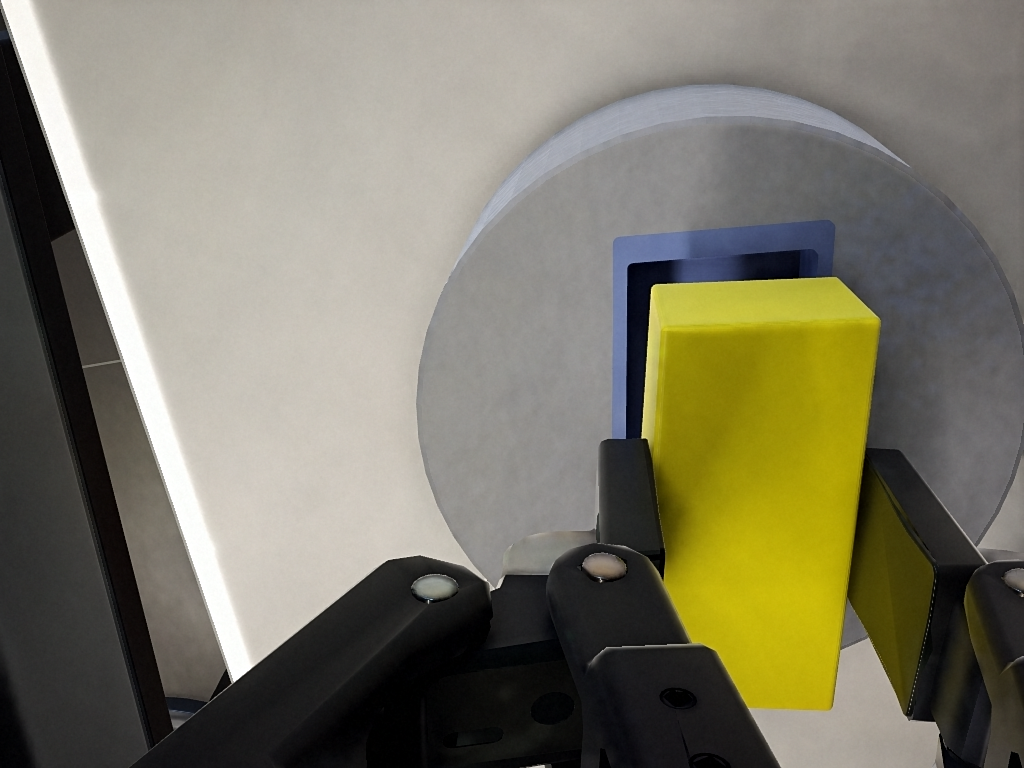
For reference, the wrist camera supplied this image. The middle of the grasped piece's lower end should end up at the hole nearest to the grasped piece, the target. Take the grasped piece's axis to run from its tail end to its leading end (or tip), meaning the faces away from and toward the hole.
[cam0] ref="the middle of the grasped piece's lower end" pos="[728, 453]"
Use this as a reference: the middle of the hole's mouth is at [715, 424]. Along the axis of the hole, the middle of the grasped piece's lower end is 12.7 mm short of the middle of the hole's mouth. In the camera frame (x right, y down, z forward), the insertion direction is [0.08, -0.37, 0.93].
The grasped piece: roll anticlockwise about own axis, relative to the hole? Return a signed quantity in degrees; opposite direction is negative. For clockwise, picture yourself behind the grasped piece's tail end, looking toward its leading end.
-2.9
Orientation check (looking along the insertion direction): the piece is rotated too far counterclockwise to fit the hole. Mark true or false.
False
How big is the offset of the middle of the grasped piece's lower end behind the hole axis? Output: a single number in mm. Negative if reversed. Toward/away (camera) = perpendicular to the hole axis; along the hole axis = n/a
0
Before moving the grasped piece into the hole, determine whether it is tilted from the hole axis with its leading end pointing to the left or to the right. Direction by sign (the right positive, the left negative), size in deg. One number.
-2.7
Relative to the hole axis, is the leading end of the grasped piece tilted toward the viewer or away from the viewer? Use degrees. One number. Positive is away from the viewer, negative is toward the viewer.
3.2
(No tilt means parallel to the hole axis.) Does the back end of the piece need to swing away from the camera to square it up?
Yes
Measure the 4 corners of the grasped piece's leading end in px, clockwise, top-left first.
[651, 272], [839, 278], [799, 620], [629, 612]
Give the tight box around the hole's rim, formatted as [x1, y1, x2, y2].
[624, 251, 819, 580]
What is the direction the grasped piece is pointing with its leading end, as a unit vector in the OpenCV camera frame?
[0.05, -0.31, 0.95]
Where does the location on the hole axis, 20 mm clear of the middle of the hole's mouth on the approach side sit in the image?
[726, 474]
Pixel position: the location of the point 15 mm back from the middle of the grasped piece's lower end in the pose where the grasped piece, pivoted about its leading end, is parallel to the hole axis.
[738, 495]
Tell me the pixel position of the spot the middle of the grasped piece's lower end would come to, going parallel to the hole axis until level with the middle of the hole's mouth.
[721, 422]
